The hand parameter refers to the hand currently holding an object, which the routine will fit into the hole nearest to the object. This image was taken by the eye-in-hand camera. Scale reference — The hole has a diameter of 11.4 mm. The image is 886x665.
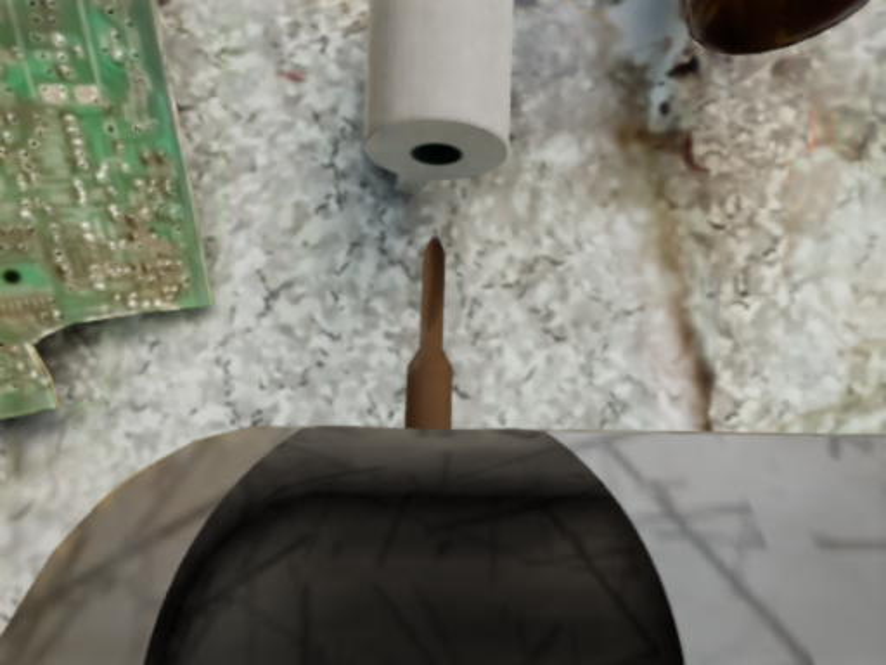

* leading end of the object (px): (435, 226)
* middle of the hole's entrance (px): (436, 154)
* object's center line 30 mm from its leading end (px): (430, 358)
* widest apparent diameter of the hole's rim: 48 px
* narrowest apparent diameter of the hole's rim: 20 px
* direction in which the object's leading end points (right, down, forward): [0.03, -0.98, 0.21]
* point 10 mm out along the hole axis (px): (435, 196)
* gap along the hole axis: 18.5 mm
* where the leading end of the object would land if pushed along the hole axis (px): (437, 143)
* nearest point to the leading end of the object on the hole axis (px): (434, 232)
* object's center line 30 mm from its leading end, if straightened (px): (431, 359)
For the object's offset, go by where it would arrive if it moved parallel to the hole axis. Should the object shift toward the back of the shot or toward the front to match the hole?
Toward the back
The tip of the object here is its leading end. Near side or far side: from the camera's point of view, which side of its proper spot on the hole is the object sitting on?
Near side
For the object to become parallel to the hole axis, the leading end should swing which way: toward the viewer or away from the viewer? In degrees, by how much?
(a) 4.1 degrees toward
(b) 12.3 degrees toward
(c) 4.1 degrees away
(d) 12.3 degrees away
b
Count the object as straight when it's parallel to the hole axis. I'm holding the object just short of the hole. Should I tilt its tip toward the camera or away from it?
Toward the camera.
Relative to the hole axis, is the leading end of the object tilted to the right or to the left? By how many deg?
right, 0.5 degrees
